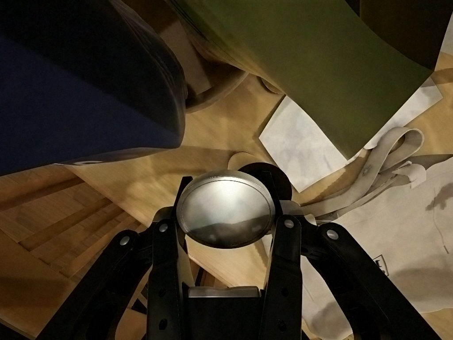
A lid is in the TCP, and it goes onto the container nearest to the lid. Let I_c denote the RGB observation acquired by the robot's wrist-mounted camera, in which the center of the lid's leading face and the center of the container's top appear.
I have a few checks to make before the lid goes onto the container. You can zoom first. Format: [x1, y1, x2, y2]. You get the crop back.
[110, 90, 360, 340]
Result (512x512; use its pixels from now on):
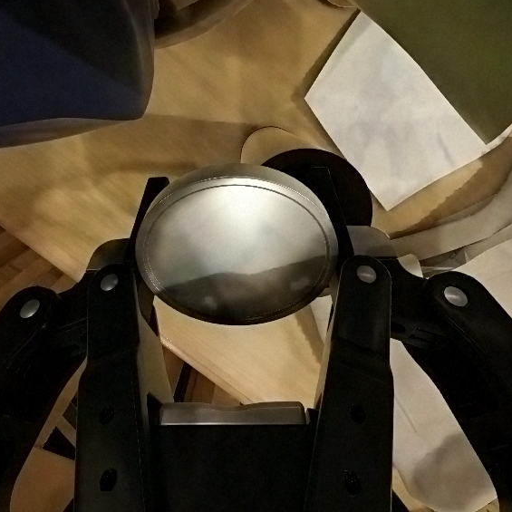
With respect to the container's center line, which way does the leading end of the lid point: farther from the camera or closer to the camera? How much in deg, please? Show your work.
If it were straight, the lid would be seen about 25° from end-on
It's seen about 43° from end-on
Its tail end leans 43 - 25 = 18° farther from the camera, so its leading end points closer to the camera
Answer: 18° closer
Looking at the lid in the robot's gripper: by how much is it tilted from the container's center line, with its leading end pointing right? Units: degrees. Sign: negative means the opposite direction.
+4
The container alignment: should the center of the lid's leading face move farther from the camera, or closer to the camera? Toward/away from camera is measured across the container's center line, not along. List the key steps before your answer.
Leading end at (236, 245), container at (304, 215)
Gap along the axis ≈ 31.2 mm
Pushed straight on, it lands at (238, 211)
Its miss has a component of 20.4 px closer to the camera
Scale that way ≈ 2.38 px/mm
Offset = 20.4 / 2.38 = 8.6 mm
Answer: Farther
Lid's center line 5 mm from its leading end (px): (236, 257)
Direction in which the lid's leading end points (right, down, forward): [0.01, -0.47, 0.88]
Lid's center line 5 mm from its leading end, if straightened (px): (236, 253)
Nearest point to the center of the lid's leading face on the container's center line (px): (325, 251)
